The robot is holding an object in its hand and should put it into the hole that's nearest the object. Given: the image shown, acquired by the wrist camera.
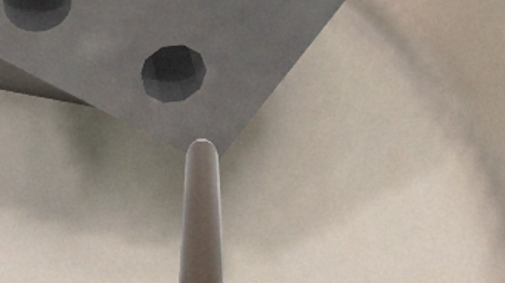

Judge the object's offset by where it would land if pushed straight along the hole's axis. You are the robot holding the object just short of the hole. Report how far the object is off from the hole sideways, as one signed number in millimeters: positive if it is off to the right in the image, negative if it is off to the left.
+1.1 mm

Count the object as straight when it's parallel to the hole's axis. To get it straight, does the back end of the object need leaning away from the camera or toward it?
Away from the camera

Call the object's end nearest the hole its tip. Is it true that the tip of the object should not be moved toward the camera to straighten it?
No

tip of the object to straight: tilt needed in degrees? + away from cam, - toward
-13°

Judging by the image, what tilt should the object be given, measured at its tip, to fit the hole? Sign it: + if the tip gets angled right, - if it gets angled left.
-6°

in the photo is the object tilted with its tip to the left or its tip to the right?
right

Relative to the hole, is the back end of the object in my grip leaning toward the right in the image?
No

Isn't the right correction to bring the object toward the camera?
No
